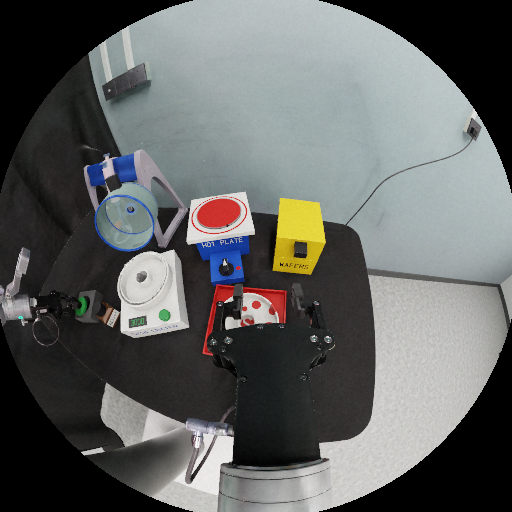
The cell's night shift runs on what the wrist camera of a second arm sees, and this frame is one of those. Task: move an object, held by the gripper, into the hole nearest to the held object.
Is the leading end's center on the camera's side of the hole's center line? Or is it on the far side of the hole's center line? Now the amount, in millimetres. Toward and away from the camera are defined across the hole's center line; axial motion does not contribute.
Hard to tell from this view: probably between 12.0 mm to the camera's side and 10.0 mm to the far side. A closer look or another angle would help.
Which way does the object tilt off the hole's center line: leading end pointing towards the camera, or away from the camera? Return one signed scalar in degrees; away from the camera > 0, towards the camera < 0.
0
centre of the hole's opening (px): x=84, y=304
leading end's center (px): x=81, y=306
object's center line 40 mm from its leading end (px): x=72, y=300
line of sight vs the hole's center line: 55°
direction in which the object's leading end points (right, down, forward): [0.01, 0.56, 0.83]
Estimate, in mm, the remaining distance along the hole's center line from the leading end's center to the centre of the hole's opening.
Hard to tell at this size: roughly 0 to 35 mm. A closer look would help.
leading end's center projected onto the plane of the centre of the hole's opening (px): x=82, y=307
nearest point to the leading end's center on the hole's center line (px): x=83, y=303
